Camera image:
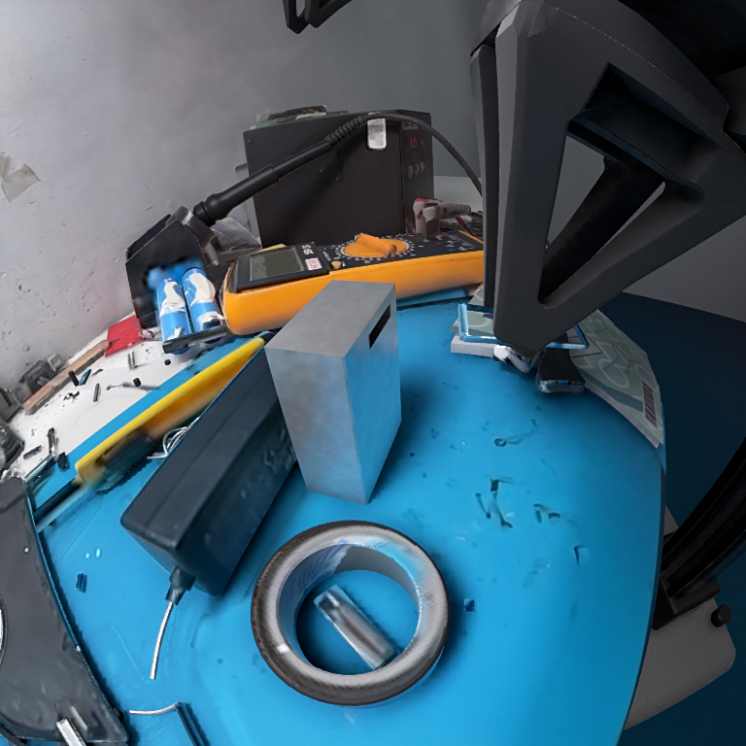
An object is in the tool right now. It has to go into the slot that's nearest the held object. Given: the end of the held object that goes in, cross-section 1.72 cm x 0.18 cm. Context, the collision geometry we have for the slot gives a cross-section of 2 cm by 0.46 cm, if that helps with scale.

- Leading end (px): [458, 320]
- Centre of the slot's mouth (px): [380, 325]
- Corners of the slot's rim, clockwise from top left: [389, 304], [390, 316], [370, 348], [369, 335]
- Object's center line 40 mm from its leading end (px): [584, 341]
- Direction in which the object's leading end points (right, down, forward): [-0.99, -0.13, 0.08]
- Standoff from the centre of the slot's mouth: 23.9 mm
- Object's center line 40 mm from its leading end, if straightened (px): [594, 339]
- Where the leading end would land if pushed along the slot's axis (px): [379, 312]

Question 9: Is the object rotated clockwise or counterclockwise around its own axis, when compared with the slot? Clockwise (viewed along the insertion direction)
Counterclockwise

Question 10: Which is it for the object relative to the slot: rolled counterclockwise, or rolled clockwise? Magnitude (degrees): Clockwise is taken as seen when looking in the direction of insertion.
Counterclockwise, 7°

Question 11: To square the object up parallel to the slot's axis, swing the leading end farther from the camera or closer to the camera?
Farther

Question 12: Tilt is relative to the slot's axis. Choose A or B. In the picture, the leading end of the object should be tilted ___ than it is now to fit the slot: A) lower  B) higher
A

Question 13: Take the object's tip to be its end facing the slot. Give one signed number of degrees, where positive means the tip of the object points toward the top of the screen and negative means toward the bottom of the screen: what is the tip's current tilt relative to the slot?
2

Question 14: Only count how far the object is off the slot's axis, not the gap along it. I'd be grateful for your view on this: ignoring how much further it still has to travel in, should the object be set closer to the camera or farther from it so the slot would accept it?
farther

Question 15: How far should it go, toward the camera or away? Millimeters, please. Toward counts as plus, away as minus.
-1.9 mm

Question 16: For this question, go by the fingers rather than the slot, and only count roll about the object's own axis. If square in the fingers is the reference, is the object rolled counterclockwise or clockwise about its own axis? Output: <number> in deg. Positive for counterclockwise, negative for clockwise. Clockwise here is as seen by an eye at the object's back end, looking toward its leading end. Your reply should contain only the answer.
8
